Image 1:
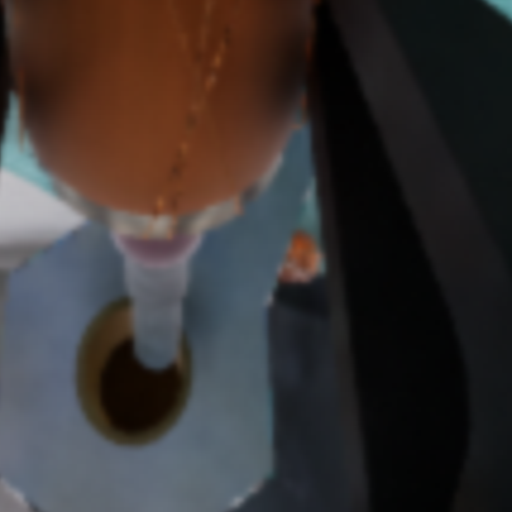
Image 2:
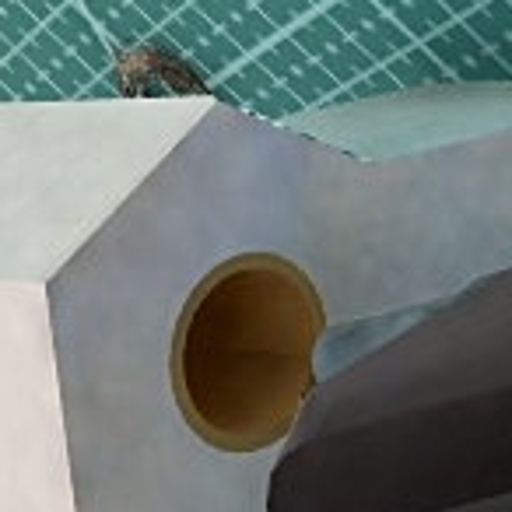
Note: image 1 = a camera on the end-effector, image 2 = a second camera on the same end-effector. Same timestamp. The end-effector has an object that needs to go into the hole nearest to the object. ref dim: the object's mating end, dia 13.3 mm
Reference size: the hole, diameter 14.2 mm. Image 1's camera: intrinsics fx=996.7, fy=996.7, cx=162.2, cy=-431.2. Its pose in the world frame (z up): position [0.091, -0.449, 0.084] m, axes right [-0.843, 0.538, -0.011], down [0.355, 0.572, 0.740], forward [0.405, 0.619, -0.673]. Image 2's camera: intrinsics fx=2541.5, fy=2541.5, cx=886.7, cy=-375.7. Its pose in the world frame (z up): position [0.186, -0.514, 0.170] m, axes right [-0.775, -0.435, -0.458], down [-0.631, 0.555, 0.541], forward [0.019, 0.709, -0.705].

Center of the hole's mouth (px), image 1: (133, 368)
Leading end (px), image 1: (156, 346)
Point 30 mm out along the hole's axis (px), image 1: (126, 348)
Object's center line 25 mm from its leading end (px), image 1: (157, 245)
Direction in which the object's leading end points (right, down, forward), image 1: [-0.01, 0.88, 0.47]
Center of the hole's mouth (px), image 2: (251, 351)
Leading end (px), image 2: (328, 363)
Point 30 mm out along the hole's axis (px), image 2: (485, 366)
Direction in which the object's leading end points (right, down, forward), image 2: [-0.89, 0.30, 0.33]
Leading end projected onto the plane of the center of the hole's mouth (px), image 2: (285, 361)
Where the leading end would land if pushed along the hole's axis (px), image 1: (156, 350)
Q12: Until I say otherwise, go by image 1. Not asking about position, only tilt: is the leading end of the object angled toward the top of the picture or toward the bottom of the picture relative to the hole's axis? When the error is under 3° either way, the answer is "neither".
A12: Down
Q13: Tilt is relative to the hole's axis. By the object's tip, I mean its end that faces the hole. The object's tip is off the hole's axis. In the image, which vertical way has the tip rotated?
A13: Down
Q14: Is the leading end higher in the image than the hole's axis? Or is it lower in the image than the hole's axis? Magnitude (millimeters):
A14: 2 mm higher
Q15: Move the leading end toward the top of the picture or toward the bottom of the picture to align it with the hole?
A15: Down
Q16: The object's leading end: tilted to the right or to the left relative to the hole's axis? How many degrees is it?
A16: 1° left
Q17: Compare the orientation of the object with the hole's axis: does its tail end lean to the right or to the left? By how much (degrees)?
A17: 1° right
